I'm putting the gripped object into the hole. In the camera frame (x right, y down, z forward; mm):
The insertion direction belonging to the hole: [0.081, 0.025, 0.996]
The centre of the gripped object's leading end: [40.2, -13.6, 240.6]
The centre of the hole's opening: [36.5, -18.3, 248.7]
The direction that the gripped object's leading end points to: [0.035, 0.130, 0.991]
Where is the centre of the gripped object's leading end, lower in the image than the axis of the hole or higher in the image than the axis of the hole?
Lower
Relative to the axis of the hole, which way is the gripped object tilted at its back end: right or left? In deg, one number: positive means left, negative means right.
-3
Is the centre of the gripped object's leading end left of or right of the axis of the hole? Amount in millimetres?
Right, 4.3 mm
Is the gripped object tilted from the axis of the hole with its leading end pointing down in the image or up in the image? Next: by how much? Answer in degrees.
Down, 6°
